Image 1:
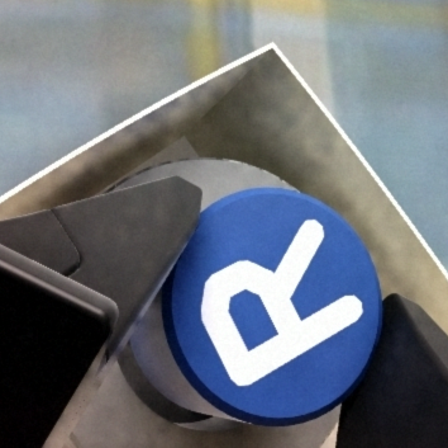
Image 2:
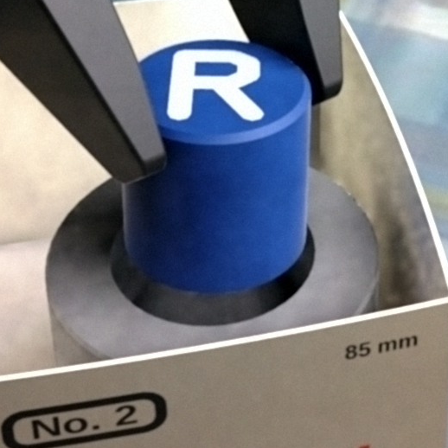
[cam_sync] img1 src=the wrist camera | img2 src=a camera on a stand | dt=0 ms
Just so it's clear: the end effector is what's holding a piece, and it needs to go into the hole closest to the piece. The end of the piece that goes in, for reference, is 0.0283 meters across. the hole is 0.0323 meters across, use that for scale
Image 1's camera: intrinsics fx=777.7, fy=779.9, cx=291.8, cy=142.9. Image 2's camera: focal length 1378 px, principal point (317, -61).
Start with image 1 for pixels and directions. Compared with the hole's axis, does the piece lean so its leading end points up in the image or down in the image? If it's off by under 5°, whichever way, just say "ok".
ok
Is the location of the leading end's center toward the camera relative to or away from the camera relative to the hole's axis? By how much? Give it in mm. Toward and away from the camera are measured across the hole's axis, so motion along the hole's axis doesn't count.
0.2 mm toward
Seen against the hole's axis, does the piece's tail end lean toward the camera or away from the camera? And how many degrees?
4° toward
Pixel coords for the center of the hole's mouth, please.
(215, 320)
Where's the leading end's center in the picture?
(218, 316)
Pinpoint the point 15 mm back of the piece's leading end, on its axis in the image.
(245, 310)
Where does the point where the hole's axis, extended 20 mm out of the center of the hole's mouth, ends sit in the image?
(259, 313)
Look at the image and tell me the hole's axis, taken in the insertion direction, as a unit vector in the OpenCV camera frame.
[-0.39, 0.25, 0.89]
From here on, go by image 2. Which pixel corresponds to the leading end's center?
(215, 238)
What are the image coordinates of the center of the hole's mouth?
(213, 251)
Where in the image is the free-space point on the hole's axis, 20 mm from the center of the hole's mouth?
(208, 151)
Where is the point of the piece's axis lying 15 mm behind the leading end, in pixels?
(215, 159)
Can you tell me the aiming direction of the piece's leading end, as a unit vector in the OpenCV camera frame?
[-0.03, 0.89, 0.45]
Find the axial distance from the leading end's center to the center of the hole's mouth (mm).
2.7
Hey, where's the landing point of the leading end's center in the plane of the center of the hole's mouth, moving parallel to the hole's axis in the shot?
(216, 251)
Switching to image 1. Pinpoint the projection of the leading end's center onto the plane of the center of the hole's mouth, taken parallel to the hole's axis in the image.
(213, 317)
